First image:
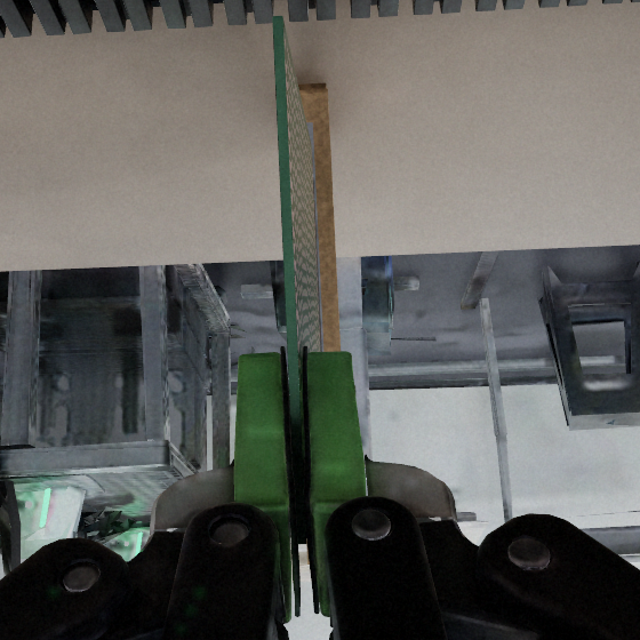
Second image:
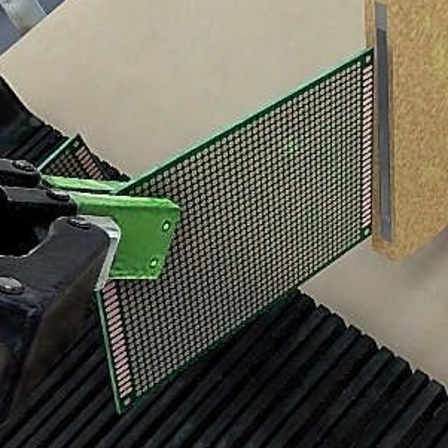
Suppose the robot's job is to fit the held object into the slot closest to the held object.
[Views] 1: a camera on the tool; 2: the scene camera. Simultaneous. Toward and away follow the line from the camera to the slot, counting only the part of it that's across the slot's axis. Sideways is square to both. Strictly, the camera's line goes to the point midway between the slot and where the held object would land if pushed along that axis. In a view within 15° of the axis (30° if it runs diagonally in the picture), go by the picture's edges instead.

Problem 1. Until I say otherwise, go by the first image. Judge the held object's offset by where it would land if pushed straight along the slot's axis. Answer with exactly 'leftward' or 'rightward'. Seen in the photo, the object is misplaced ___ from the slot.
rightward
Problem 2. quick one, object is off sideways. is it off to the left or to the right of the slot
to the right
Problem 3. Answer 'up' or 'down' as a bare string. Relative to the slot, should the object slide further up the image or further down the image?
down
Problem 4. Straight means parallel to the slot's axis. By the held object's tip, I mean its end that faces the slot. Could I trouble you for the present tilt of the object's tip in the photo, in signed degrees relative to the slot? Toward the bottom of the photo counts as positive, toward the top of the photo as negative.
-3°
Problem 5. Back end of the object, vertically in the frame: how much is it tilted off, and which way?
3°, down
